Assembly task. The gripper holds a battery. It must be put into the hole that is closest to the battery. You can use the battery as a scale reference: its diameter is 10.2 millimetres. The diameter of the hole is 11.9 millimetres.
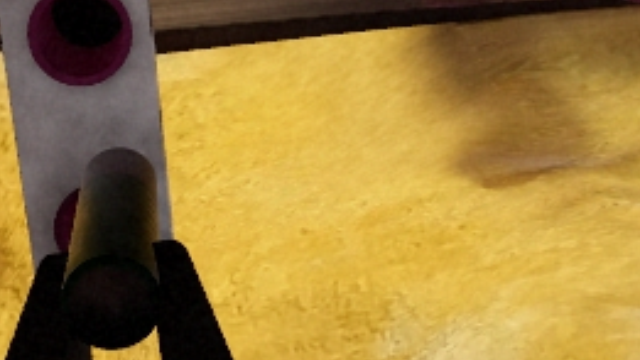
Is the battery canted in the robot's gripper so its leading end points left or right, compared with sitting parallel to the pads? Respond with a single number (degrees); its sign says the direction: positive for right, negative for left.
0
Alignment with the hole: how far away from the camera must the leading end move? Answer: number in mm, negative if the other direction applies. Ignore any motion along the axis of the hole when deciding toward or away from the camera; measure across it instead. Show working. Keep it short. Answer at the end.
Leading end at (119,181), hole at (103,229)
Gap along the axis ≈ 5.3 mm
Pushed straight in, it lands at (120,171)
Its miss has a component of 59.5 px towards the camera
Scale that way ≈ 6.67 px/mm
Offset = 59.5 / 6.67 = 8.9 mm
Answer: 8.9
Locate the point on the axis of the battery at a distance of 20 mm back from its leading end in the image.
(116,229)
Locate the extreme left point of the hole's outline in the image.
(62,225)
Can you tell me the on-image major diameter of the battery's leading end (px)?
75
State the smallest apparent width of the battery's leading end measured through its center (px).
71
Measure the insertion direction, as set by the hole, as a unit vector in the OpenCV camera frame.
[0.04, -0.29, 0.96]
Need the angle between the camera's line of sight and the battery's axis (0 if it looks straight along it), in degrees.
17
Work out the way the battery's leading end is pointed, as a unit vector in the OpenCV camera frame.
[0.04, -0.31, 0.95]
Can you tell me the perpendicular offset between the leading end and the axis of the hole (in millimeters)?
9.1
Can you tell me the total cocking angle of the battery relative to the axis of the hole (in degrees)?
1
